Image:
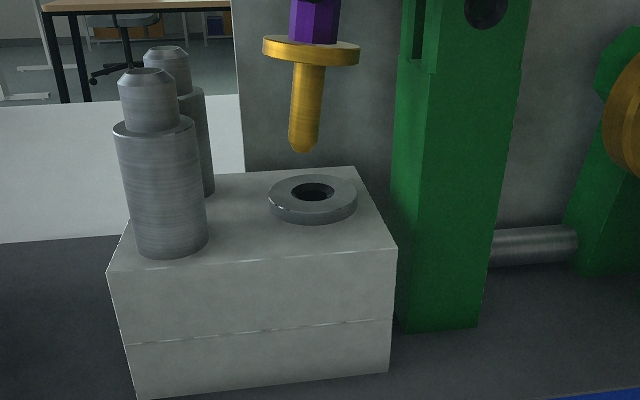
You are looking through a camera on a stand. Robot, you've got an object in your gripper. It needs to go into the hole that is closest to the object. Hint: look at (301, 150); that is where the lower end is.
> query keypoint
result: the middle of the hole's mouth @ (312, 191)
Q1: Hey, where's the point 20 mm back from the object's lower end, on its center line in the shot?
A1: (309, 74)

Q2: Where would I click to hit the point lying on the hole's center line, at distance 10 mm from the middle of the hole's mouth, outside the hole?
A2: (312, 159)

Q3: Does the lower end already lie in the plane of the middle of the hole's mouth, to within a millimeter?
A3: no

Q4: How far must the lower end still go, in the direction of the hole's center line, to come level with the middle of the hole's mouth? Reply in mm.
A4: 15 mm

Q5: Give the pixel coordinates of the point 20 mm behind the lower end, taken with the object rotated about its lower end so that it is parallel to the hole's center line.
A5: (299, 74)

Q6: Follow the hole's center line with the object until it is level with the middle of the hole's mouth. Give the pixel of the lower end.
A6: (303, 198)

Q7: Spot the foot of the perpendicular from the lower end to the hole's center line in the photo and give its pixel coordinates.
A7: (312, 144)

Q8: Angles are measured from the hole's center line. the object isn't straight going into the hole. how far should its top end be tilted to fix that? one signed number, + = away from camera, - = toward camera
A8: -3°

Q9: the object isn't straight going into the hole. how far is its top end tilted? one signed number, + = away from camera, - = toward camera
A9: +3°

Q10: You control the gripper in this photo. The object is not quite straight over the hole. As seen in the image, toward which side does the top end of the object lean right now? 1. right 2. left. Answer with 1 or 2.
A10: 1

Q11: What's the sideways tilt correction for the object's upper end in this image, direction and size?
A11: Left, 7°

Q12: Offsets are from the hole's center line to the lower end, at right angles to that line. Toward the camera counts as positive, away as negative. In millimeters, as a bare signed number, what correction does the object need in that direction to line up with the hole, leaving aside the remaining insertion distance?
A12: -5

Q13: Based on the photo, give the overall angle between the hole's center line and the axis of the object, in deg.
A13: 8
